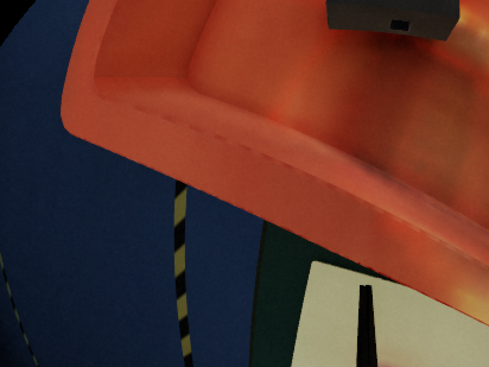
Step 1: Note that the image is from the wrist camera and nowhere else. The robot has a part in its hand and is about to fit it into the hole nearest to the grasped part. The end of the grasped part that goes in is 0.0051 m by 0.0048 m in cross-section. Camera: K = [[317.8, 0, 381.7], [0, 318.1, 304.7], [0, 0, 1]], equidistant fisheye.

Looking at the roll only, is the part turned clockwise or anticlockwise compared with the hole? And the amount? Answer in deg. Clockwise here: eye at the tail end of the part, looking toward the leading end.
Hard to tell from this view: somewhere between 30° clockwise and 7° anticlockwise. I'd look again from closer, or from another side.
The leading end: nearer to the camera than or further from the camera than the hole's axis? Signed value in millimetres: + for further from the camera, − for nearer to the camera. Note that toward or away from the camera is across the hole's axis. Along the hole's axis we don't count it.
-0.6
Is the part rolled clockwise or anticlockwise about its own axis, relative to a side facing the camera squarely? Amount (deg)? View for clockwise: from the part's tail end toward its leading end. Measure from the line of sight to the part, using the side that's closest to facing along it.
Unclear from this view: probably between 34° clockwise and 3° anticlockwise. A closer look or another angle would help.
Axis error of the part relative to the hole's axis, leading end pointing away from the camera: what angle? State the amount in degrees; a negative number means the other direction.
+8
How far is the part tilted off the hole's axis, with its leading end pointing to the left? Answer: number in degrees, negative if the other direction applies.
+4
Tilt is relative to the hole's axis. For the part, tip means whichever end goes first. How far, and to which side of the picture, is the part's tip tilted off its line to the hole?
4° to the left
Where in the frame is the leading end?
(365, 285)
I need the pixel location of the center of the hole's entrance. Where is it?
(400, 25)
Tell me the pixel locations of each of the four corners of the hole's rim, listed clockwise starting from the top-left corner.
(391, 19), (411, 21), (408, 31), (389, 28)
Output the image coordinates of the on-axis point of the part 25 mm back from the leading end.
(366, 358)
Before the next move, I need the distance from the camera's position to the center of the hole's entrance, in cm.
12.8 cm
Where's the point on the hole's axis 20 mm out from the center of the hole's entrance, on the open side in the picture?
(397, 69)
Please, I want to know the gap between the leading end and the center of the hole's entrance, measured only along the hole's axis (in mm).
95.3 mm
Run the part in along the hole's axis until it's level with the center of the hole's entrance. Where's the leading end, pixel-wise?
(384, 23)
